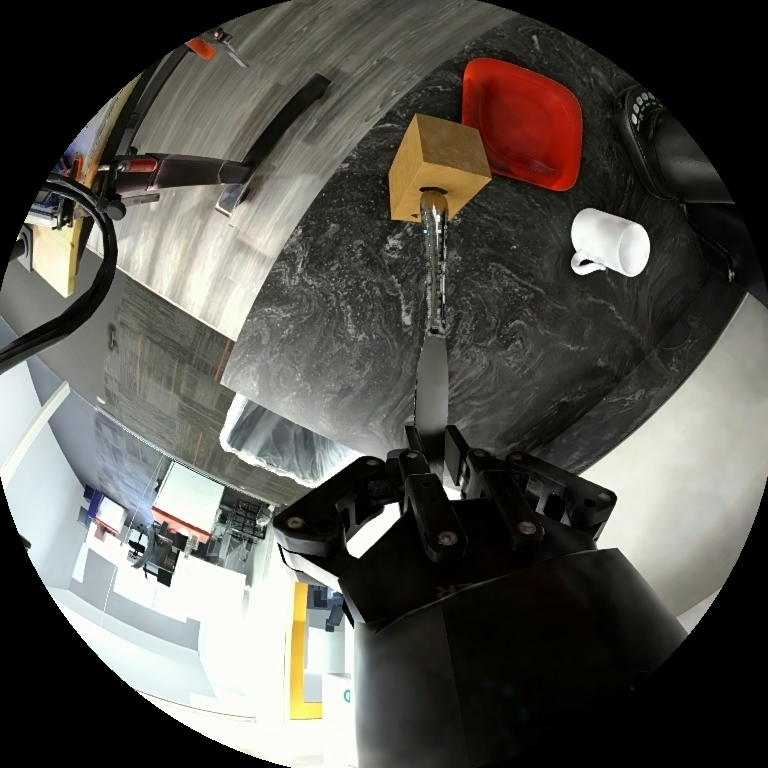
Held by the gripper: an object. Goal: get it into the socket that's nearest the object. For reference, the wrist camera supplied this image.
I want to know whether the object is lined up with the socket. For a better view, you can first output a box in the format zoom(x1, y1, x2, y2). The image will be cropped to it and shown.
zoom(390, 170, 520, 300)
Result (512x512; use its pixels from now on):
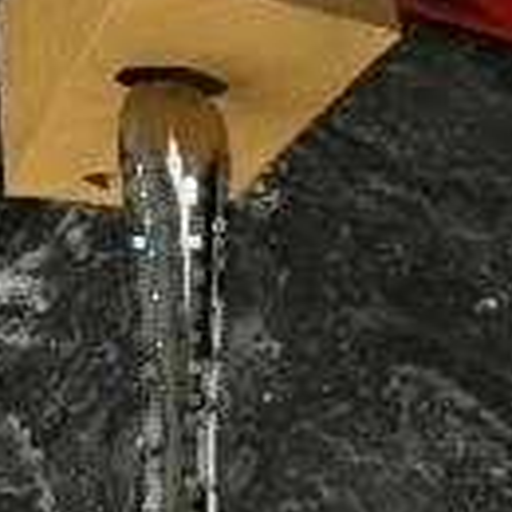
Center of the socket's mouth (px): (172, 82)
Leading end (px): (171, 85)
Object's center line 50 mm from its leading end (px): (179, 285)
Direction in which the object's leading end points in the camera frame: [0.05, -1.00, 0.05]
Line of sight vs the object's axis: 47 degrees
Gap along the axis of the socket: 0.8 mm
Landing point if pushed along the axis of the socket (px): (171, 82)
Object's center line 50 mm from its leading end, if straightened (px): (196, 304)
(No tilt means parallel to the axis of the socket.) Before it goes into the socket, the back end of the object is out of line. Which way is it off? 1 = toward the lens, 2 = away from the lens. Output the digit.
1
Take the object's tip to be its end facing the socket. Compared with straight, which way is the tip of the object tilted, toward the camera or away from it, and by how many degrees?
Away from the camera, 9°
